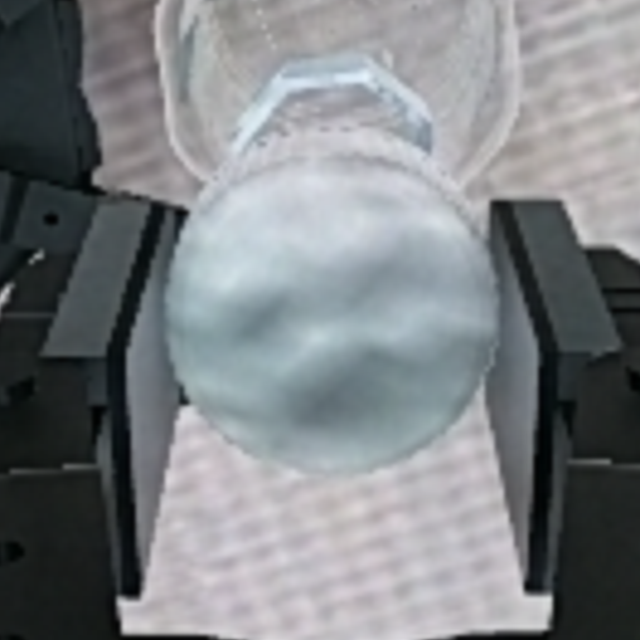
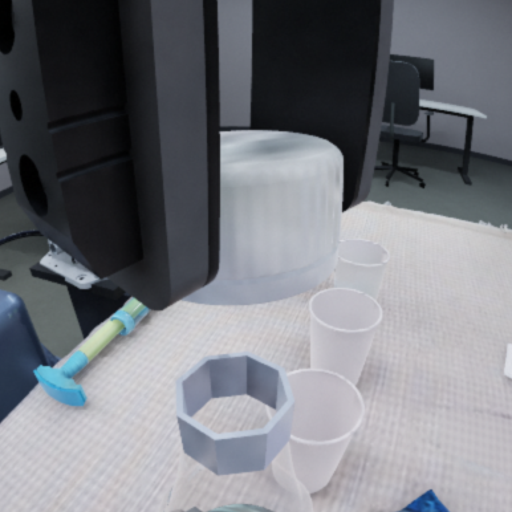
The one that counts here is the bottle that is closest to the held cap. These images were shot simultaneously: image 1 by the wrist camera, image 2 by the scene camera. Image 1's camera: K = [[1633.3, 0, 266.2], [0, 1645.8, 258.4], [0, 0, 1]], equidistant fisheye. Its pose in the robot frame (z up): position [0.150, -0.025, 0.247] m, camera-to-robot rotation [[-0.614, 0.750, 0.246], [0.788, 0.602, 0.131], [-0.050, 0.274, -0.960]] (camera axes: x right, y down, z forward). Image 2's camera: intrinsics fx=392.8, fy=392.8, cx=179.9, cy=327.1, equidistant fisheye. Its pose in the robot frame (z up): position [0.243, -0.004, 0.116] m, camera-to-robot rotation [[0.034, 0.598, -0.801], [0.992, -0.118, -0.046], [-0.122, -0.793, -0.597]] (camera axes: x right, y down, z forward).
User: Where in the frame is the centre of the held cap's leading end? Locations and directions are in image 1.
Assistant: (331, 274)
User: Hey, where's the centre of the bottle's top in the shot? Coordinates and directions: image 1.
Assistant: (334, 174)
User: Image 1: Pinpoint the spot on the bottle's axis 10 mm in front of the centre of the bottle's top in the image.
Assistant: (334, 193)
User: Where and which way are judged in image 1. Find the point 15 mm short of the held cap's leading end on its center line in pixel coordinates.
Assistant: (331, 317)
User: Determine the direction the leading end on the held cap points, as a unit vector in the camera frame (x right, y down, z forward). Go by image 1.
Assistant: [0.04, -0.25, 0.97]
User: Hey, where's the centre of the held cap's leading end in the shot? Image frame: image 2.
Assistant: (236, 251)
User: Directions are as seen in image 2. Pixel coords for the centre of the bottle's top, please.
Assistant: (232, 391)
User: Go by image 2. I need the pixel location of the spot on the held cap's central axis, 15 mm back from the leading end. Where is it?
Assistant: (229, 157)
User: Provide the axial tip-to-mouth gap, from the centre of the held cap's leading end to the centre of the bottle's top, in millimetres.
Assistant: 33.2 mm
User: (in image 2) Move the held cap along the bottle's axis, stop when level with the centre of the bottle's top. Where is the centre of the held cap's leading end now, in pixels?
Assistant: (242, 397)
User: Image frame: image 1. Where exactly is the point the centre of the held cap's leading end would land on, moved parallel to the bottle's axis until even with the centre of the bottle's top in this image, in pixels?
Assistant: (334, 196)
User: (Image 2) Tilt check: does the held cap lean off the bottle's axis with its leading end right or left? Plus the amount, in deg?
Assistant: 0°
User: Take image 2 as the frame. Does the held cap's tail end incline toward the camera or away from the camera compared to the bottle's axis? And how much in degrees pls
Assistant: away, 1°
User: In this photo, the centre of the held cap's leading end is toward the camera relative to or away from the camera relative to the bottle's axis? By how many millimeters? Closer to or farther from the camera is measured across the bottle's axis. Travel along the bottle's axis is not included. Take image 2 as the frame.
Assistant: toward, 2.0 mm
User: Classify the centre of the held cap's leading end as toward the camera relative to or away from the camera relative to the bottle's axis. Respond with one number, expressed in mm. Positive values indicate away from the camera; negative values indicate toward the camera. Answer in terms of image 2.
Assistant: -2.0
